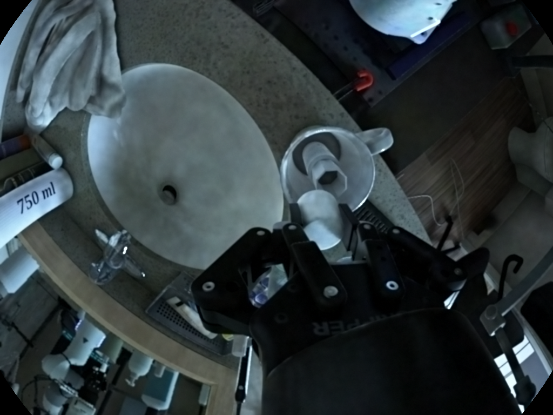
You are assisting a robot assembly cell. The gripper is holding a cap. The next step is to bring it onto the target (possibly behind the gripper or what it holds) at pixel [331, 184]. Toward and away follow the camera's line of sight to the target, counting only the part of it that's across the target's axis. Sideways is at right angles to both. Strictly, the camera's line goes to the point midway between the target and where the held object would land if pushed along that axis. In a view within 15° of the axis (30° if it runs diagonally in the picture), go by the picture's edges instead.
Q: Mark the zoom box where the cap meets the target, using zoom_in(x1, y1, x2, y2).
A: zoom_in(260, 170, 370, 280)
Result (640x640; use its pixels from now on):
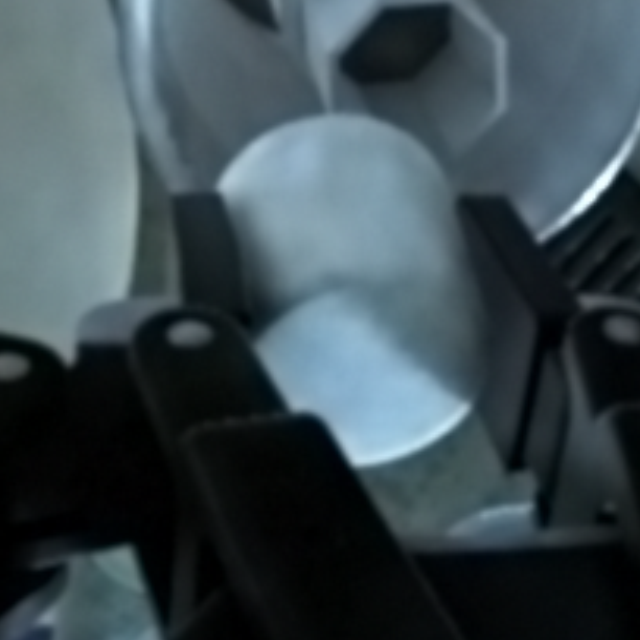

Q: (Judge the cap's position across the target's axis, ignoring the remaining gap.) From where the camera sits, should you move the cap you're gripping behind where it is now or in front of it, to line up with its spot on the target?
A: In front

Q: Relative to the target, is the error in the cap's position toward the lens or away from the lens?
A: Away from the lens

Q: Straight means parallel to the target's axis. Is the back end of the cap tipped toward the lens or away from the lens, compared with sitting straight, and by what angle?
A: Away from the lens, 9°

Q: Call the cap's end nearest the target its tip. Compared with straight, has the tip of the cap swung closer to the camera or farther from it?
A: closer
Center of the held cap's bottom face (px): [328, 213]
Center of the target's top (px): [419, 81]
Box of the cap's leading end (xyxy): [209, 110, 445, 305]
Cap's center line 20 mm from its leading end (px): [348, 303]
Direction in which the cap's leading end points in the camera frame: [0.02, -0.58, 0.81]
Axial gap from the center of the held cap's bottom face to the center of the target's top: 14.6 mm
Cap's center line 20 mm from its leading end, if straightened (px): [348, 281]
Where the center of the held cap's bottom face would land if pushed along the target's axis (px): [316, 170]
